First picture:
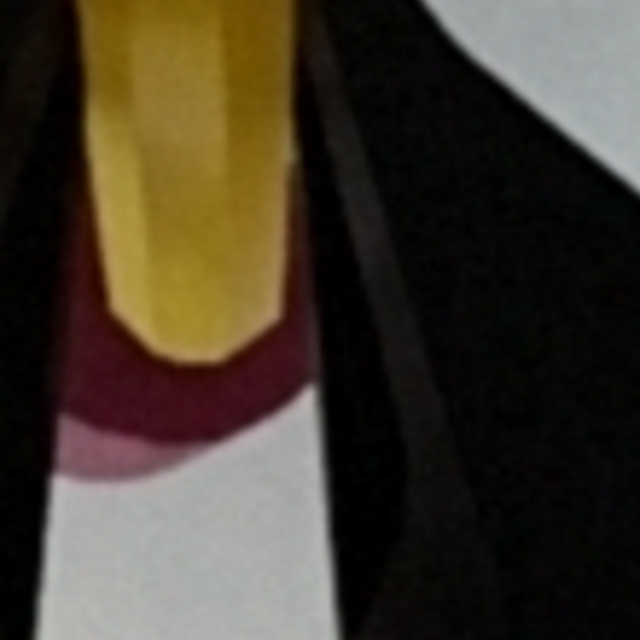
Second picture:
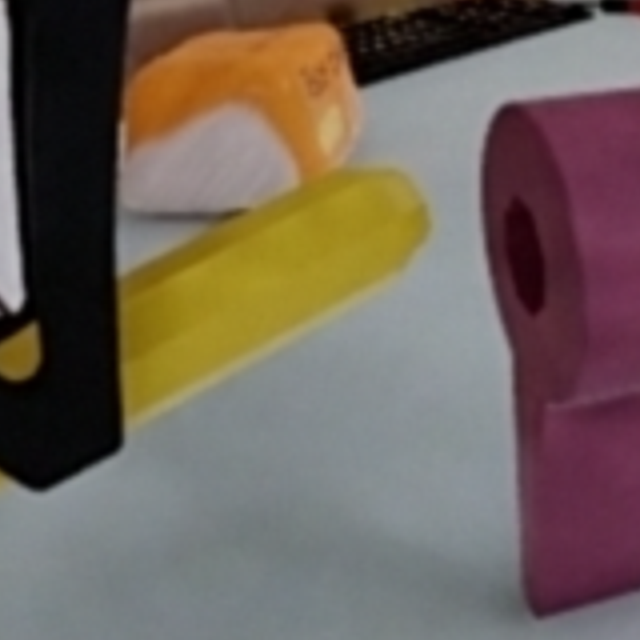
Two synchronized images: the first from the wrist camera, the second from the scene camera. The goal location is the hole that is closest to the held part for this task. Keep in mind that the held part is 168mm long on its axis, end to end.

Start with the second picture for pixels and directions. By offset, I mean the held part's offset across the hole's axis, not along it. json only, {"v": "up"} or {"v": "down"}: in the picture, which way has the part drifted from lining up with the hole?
{"v": "up"}
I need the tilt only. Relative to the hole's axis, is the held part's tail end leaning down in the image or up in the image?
down
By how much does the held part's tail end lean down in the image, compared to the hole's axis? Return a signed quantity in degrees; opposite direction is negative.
18
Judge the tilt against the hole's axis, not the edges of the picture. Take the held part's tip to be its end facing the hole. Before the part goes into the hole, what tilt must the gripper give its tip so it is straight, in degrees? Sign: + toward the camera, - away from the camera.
+10°
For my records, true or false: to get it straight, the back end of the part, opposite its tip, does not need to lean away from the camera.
False
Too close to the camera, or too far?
Too close.
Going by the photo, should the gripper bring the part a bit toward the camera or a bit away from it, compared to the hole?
A bit away from the camera, 4 mm.
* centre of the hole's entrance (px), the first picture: [167, 267]
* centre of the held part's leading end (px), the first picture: [199, 319]
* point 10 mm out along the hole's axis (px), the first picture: [185, 245]
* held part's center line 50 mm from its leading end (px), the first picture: [189, 58]
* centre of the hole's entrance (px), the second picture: [524, 256]
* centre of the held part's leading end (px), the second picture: [411, 202]
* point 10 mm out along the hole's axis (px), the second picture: [464, 266]
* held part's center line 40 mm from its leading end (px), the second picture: [175, 326]
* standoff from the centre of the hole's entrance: 18 mm
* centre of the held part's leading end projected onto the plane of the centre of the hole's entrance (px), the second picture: [521, 186]
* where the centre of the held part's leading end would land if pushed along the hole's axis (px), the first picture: [164, 350]
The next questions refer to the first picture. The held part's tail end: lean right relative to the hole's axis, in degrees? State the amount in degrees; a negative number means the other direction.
-15
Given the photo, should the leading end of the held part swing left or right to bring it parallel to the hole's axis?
left
